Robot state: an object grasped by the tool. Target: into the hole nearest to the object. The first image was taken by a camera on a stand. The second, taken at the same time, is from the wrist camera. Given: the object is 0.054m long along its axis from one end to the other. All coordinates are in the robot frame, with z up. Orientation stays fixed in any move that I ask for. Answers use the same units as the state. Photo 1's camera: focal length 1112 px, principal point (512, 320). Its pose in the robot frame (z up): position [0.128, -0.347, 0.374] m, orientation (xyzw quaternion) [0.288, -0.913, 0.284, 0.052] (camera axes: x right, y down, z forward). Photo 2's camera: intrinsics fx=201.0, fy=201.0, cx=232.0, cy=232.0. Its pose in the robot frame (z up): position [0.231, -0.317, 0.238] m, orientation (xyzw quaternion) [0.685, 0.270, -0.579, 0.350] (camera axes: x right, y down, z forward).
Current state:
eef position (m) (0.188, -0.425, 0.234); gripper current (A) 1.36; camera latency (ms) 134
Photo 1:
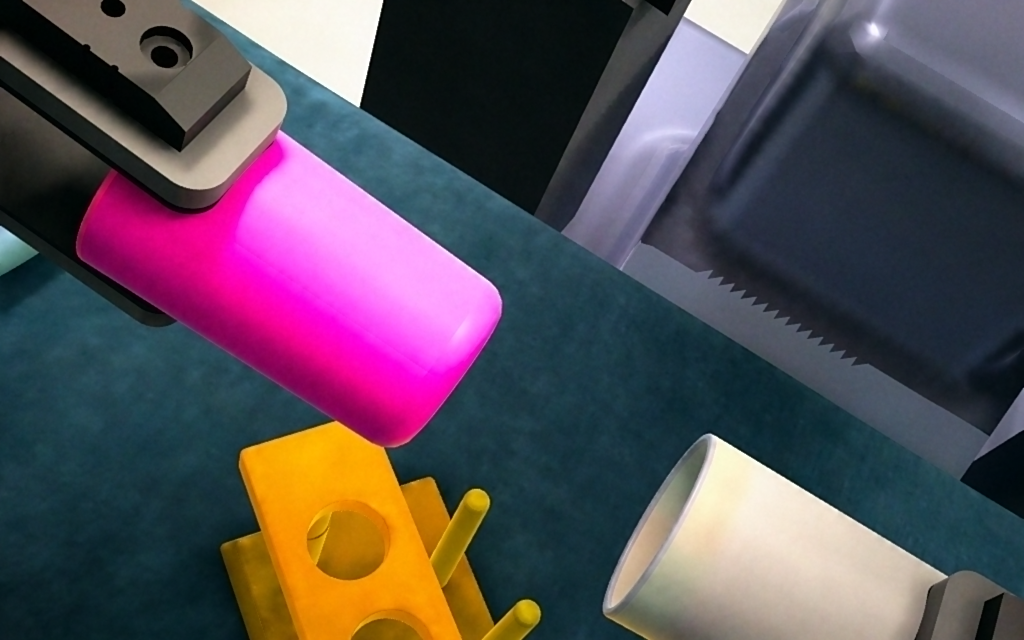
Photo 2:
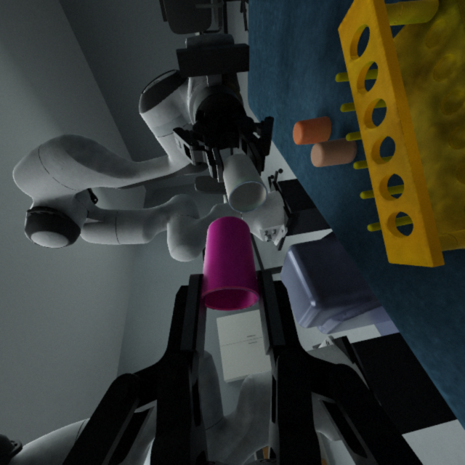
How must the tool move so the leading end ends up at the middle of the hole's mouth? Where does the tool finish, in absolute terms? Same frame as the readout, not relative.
(0.148, -0.437, 0.210)
